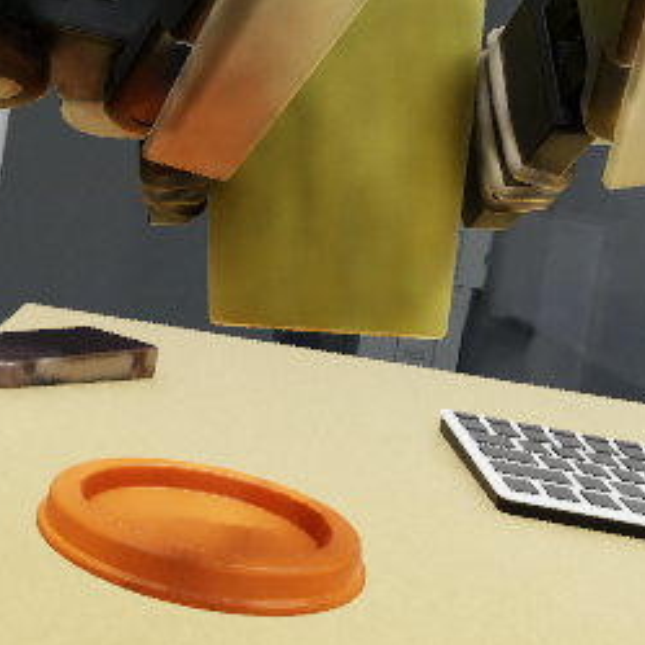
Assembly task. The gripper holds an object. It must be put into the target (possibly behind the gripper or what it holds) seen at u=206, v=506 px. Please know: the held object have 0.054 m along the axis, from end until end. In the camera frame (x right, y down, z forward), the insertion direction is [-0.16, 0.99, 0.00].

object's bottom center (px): [325, 331]
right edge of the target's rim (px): [332, 531]
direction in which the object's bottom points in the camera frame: [-0.07, 0.99, -0.14]

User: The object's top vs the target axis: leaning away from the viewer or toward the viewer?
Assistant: away

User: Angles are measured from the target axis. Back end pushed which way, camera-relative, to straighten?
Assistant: Toward the camera.

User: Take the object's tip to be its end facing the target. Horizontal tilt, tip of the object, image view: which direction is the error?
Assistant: Right

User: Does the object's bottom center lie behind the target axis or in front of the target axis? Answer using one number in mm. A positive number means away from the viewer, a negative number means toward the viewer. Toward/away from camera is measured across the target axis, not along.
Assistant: -0.5
